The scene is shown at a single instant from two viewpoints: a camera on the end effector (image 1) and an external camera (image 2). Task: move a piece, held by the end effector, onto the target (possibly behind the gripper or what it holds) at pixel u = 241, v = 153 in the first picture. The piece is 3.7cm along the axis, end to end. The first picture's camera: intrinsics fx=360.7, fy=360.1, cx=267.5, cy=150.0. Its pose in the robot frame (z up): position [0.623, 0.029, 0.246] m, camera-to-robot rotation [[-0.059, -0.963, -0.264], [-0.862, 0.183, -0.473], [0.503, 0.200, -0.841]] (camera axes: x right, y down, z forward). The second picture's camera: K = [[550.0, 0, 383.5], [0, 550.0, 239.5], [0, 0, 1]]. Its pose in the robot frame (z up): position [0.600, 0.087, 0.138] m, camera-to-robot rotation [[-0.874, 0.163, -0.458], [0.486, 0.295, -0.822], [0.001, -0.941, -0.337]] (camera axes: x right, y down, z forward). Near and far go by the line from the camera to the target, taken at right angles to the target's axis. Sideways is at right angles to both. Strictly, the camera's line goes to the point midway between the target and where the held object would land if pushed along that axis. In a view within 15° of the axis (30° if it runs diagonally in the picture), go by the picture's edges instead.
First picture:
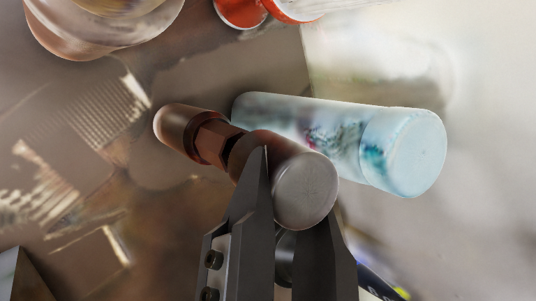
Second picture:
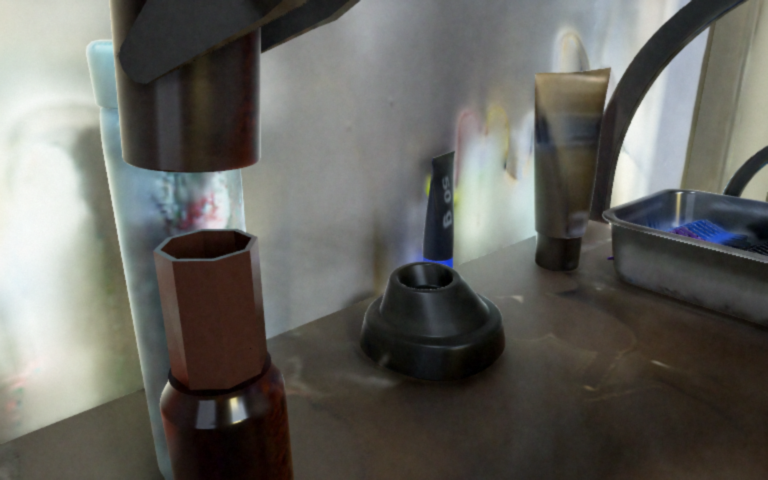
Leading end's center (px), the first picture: [258, 161]
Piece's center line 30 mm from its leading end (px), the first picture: [296, 185]
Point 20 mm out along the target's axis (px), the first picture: [261, 162]
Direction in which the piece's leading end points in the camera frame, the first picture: [-0.47, -0.26, 0.84]
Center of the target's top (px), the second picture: [207, 243]
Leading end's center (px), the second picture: [194, 158]
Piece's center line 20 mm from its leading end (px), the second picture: [189, 64]
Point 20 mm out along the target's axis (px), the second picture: [197, 161]
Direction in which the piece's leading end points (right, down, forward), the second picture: [-0.06, 0.94, 0.34]
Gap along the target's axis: 21.2 mm
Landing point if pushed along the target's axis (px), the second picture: [204, 247]
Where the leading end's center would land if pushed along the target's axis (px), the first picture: [237, 151]

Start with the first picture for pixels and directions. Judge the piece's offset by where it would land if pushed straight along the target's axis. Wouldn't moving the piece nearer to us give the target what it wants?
No

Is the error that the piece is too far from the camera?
No

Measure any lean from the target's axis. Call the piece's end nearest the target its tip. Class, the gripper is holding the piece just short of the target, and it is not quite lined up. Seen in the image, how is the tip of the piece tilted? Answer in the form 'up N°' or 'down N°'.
up 3.6°

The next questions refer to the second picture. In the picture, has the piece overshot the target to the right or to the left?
It has overshot to the left.

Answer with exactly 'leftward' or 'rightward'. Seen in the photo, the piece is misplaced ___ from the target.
leftward
